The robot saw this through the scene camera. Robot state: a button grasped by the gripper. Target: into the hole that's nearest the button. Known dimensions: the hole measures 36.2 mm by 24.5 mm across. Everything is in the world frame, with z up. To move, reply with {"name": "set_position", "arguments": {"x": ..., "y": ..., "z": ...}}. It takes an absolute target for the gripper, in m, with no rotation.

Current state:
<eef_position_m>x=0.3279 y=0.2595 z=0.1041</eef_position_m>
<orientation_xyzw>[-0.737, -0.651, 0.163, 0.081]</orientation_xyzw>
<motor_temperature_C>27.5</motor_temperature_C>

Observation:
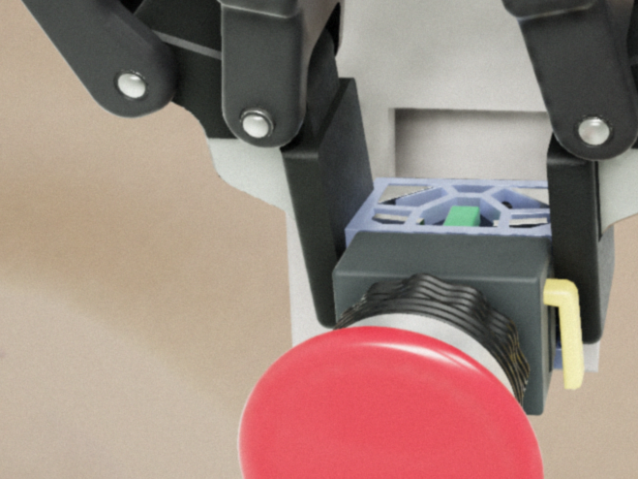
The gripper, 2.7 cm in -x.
{"name": "set_position", "arguments": {"x": 0.3009, "y": 0.2595, "z": 0.1041}}
